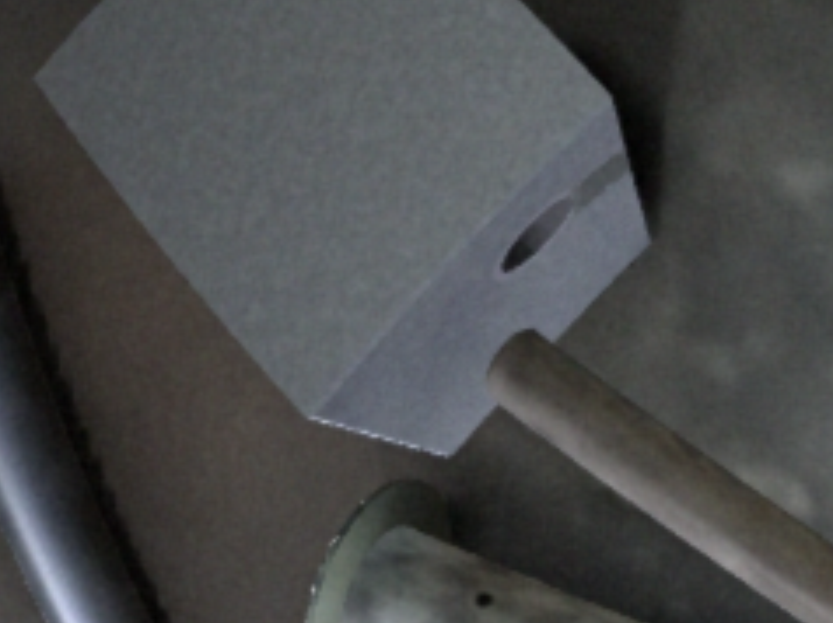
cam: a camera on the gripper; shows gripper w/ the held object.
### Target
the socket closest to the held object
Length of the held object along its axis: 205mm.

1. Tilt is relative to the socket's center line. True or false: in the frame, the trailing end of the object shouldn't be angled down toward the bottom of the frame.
False
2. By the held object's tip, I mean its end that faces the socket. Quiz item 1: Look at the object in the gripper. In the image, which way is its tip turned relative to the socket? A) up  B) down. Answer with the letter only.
B
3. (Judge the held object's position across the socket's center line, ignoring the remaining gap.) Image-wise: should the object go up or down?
Up
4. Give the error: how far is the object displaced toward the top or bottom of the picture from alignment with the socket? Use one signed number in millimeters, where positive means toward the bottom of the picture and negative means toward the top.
+10.0 mm
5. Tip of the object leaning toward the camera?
No
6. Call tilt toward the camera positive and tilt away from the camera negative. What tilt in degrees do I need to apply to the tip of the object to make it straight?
+5°
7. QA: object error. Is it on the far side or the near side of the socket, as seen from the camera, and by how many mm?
Near side, 5.3 mm
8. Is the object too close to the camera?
Yes.
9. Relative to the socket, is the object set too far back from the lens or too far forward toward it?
Too far forward toward the lens, 5.3 mm.
